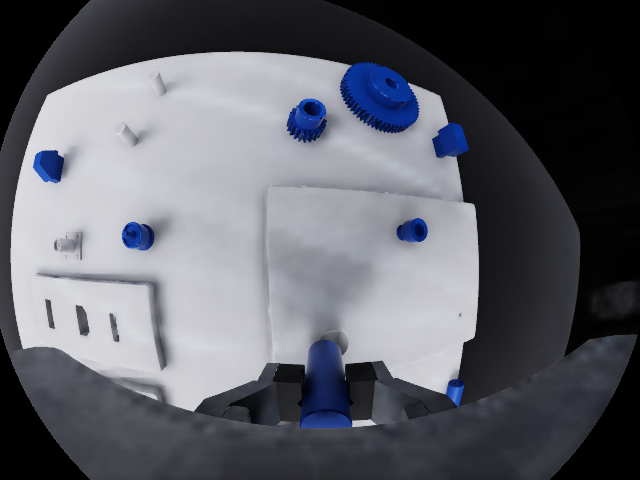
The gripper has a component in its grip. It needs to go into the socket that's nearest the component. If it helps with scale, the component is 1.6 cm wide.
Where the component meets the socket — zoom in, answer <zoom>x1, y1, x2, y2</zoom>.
<zoom>210, 280, 410, 480</zoom>
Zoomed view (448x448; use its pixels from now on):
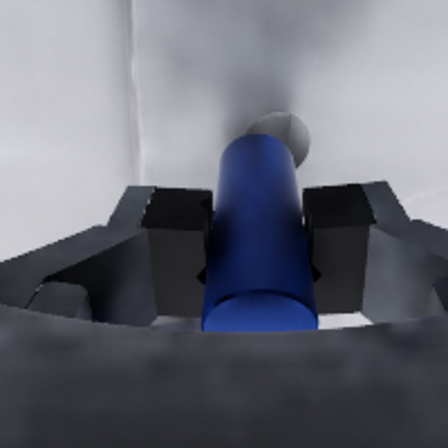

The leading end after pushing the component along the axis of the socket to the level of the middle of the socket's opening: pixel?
[248, 153]

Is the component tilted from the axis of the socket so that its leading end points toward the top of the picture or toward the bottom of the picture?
up

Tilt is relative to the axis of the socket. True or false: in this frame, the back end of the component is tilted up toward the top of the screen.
False

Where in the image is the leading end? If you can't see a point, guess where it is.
[256, 164]

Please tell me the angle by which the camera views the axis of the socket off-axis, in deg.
29 degrees

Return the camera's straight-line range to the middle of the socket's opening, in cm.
12.3 cm

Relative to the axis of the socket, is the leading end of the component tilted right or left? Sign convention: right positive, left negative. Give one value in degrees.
16

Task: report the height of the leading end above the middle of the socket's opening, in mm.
6 mm

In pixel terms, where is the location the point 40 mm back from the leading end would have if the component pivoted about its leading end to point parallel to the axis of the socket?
[333, 261]

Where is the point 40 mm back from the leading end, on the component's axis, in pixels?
[259, 288]

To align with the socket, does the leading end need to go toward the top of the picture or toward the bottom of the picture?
up

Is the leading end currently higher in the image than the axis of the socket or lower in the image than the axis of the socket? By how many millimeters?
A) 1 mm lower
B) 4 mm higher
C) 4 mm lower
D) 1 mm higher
A

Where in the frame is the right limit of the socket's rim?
[310, 141]

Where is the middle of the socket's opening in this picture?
[276, 146]

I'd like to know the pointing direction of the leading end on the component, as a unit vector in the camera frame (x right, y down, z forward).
[0.01, -0.02, 1.00]
